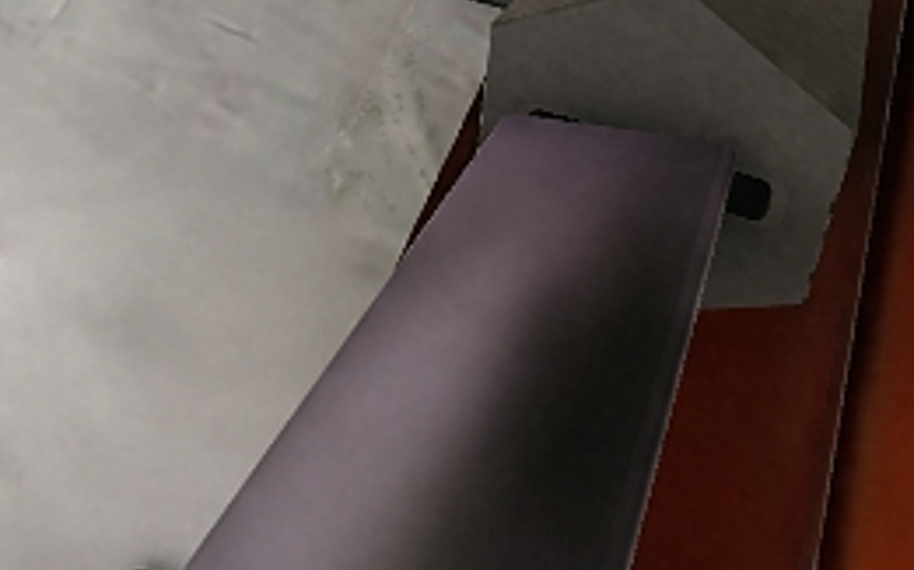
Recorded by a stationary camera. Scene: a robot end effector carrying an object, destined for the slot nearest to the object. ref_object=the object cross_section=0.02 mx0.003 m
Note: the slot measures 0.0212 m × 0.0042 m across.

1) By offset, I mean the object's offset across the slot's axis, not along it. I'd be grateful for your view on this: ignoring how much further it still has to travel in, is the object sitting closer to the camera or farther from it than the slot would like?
closer
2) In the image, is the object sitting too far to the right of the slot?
No
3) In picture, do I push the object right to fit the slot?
Yes
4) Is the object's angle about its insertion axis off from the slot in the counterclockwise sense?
Yes.
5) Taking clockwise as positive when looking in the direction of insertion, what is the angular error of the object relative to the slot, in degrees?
-11°
